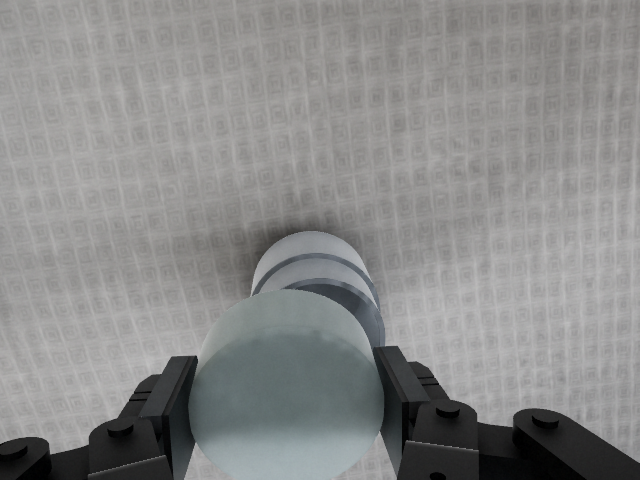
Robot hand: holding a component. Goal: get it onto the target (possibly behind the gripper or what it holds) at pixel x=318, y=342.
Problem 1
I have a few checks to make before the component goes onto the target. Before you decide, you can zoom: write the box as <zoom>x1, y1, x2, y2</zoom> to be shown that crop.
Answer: <zoom>120, 90, 510, 480</zoom>
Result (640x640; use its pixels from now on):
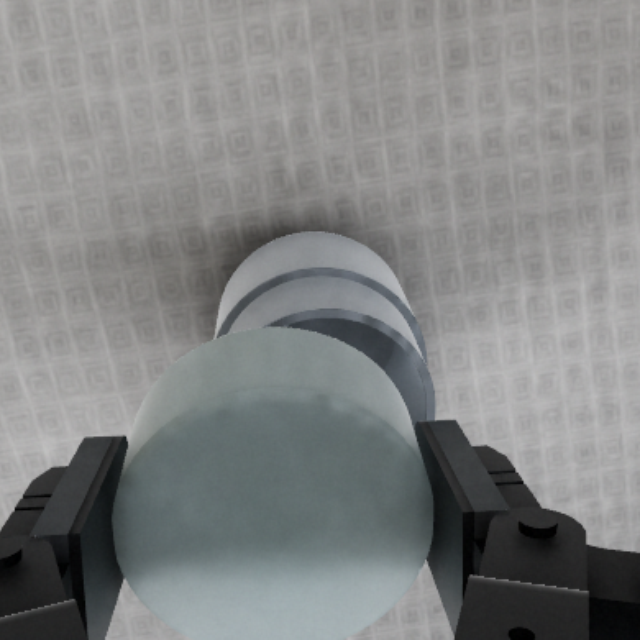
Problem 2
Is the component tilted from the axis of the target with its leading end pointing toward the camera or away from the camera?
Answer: toward
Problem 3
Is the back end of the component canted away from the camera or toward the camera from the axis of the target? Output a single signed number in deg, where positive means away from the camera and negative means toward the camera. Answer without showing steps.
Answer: +5
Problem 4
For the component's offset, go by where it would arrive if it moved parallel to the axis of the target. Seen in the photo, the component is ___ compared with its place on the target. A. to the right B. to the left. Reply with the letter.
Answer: B
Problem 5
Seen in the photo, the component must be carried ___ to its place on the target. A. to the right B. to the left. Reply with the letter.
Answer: A
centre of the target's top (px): (325, 413)
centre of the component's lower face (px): (273, 453)
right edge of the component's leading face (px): (413, 441)
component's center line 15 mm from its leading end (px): (274, 505)
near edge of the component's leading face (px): (262, 326)
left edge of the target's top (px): (213, 422)
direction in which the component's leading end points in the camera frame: [-0.07, -0.35, 0.93]
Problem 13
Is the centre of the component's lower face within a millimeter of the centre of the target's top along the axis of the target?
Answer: no
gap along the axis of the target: 15.5 mm
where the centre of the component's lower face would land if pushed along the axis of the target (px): (273, 414)
